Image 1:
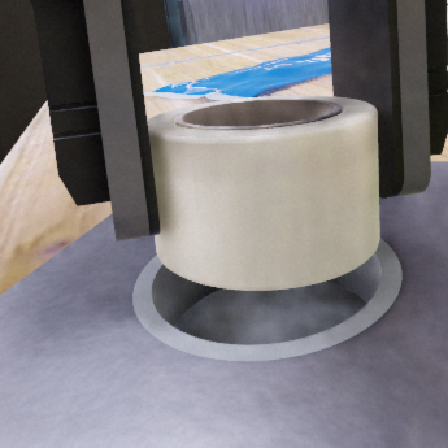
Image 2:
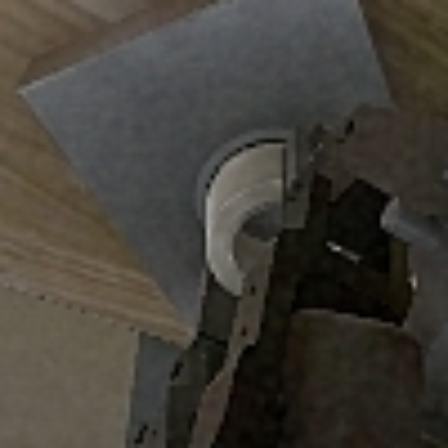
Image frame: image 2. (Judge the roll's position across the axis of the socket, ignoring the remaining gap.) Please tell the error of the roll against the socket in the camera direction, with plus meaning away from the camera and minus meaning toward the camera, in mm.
-1.9 mm
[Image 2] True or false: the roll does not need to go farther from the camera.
False
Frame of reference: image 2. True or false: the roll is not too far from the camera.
True
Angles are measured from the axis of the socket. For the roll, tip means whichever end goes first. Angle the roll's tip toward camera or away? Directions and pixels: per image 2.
toward
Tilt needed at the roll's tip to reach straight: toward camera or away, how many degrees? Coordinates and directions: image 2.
Toward, 5°
